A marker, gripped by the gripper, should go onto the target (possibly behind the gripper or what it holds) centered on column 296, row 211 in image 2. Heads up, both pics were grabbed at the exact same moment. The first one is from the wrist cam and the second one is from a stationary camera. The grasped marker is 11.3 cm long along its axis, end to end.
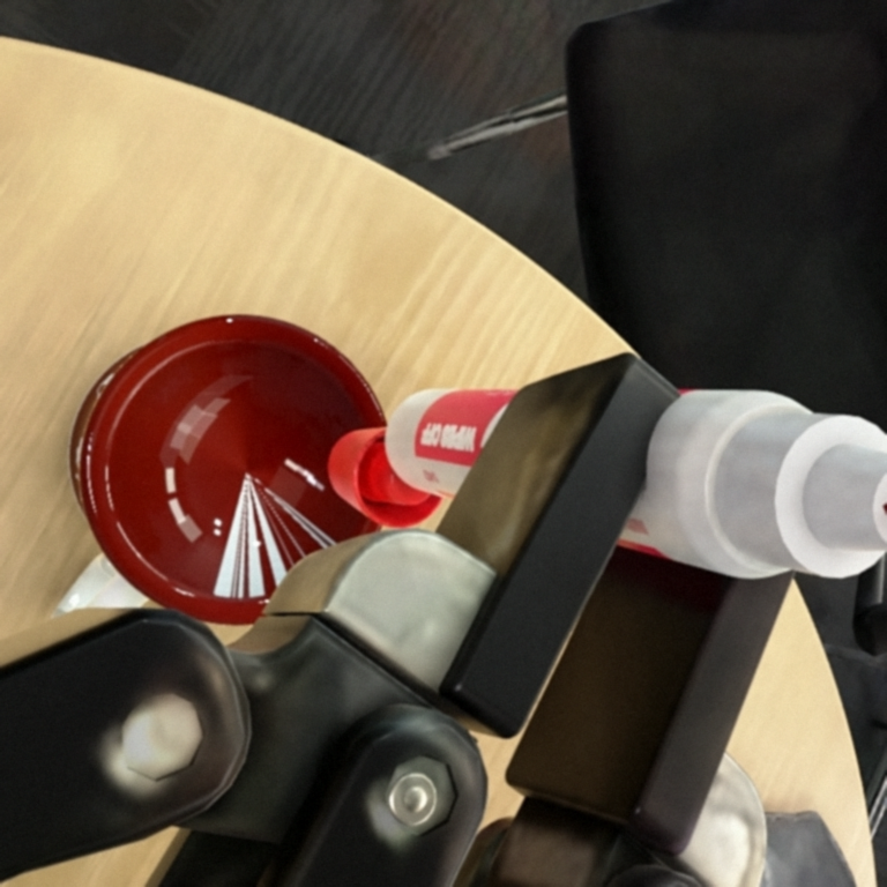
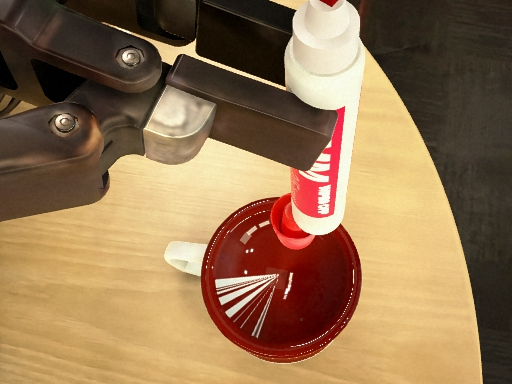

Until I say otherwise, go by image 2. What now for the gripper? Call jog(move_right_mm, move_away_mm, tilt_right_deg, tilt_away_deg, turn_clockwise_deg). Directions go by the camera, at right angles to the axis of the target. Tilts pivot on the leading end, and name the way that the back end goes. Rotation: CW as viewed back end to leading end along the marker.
jog(-7.7, -0.4, 2, -4, 0)
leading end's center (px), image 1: (432, 440)
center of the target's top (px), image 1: (413, 479)
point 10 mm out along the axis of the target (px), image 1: (435, 484)
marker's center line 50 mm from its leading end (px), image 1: (558, 457)
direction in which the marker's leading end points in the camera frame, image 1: [-0.33, -0.05, 0.94]
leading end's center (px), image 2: (317, 211)
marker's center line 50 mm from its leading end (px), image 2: (320, 145)
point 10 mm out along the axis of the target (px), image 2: (296, 202)
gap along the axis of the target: 0.0011 m
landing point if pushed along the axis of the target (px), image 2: (317, 212)
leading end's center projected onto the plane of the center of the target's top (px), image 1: (430, 440)
